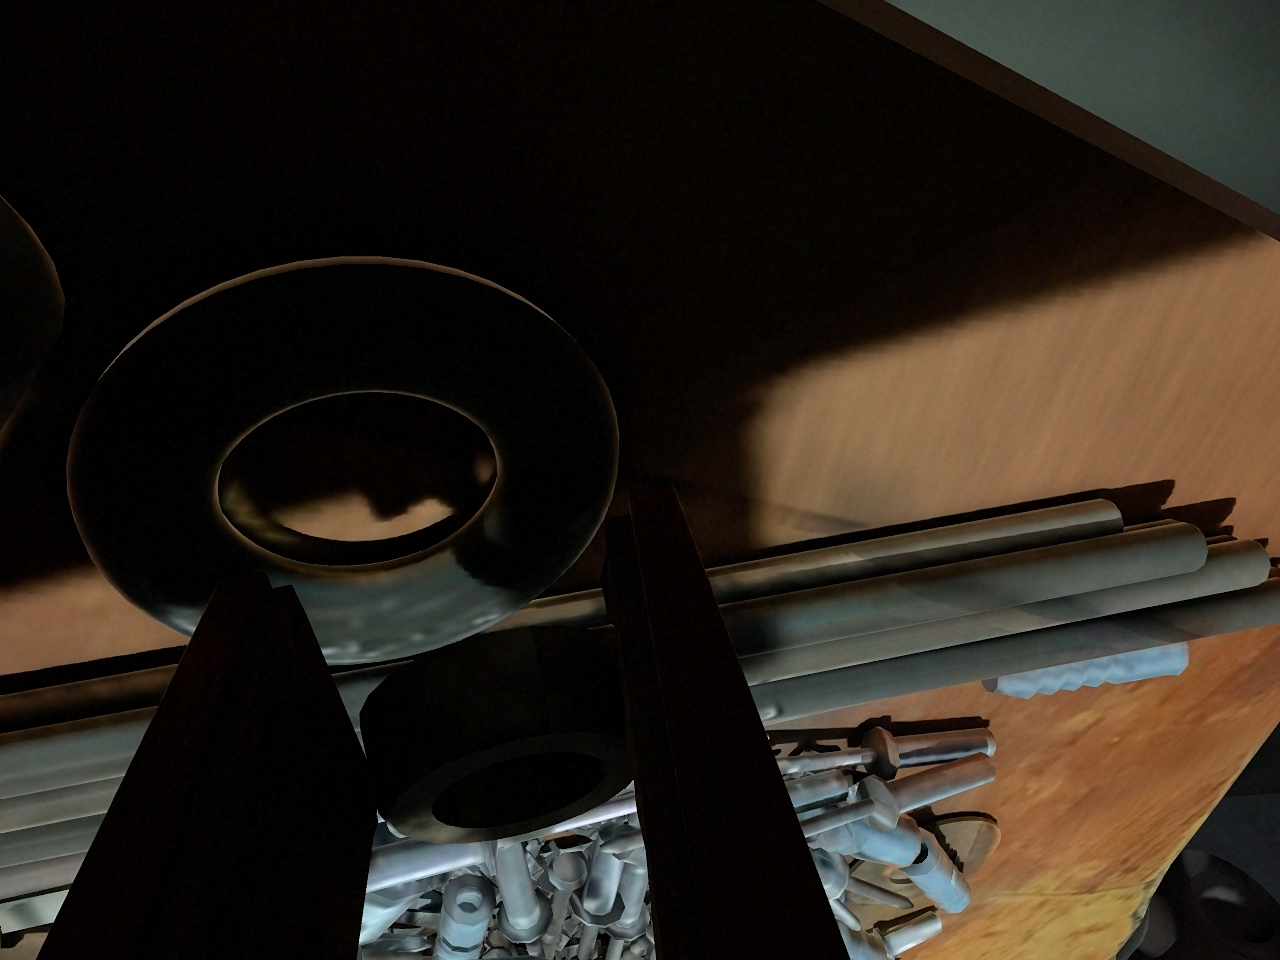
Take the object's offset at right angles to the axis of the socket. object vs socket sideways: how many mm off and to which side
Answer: 9 mm, right

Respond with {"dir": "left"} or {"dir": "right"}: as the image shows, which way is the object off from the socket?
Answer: {"dir": "right"}

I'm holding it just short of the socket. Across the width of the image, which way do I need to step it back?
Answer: To the left.

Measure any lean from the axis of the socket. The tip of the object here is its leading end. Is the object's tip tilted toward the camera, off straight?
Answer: Yes.

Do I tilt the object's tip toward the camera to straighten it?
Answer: No.

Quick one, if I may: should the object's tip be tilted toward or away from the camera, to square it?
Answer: Away
